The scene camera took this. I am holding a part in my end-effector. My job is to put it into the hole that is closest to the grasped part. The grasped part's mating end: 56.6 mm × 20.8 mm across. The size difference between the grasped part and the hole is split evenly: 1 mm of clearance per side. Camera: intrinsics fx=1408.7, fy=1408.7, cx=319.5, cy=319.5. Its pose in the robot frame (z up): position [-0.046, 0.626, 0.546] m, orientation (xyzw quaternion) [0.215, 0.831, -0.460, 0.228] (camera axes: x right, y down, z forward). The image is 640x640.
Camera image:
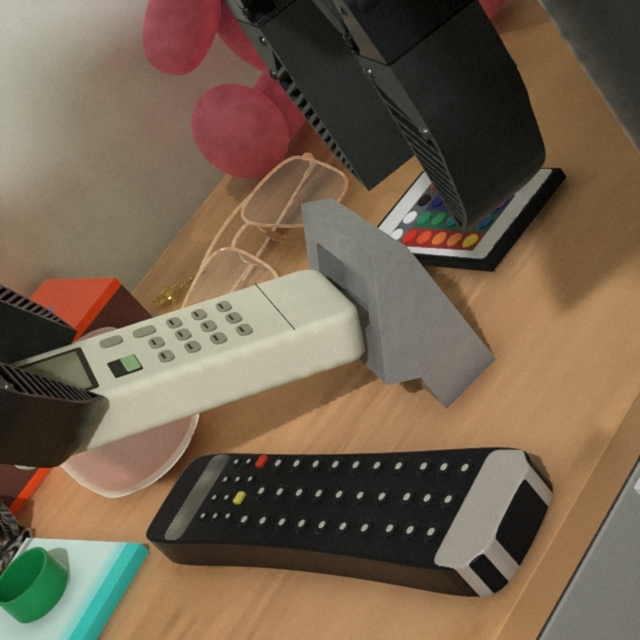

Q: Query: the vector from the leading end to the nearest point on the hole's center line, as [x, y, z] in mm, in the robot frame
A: [-3.5, -3.9, 6.9]
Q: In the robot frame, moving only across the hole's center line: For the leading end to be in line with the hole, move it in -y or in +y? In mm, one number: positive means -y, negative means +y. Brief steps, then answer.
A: Move down in the image ≈ -8.6 mm, along [0.38, 0.49, -0.78]
Move away from the camera ≈ -0.5 mm, along [0.41, -0.85, -0.34]
y: -8.6 × 0.49 + -0.5 × -0.85 = -3.8 mm
So: 3.8
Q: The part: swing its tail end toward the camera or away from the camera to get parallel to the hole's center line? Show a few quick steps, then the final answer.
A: If it were straight, the part would be seen about 74° from end-on
It's seen about 76° from end-on
Its tail end leans 76 - 74 = 2° away from the camera, so its leading end points toward the camera
So: Toward
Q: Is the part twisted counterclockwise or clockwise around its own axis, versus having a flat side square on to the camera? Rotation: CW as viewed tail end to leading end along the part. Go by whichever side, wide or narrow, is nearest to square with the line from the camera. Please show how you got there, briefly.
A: Across its leading end, its midline runs from x=337, y=285 to x=347, y=330
Square to the camera, that would run from x=334, y=284 to x=350, y=332
So it's rolled about 25° clockwise
So: Clockwise
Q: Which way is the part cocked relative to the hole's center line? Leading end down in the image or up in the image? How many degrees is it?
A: 5° up
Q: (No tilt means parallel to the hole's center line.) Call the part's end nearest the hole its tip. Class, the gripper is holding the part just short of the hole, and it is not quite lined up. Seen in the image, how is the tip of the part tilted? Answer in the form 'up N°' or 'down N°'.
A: up 5°
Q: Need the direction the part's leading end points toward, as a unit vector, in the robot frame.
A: [-0.88, -0.21, -0.43]
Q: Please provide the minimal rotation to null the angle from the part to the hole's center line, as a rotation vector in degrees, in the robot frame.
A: [1, -6, 0]
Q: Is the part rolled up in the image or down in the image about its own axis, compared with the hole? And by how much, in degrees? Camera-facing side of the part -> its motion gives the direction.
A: 3° down
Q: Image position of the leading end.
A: x=342, y=308
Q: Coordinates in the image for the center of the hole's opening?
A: x=342, y=286
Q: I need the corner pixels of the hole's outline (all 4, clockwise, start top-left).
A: x=315, y=241, x=364, y=278, x=371, y=335, x=322, y=293
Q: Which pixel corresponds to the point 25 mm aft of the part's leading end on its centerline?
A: x=283, y=328
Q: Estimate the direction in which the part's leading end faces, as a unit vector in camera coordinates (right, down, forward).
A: [0.92, -0.31, 0.23]
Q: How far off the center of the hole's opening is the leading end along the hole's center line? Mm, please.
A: 1.7 mm
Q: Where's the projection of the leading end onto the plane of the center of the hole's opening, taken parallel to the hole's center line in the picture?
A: x=346, y=307
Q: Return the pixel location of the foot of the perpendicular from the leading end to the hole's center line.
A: x=338, y=287
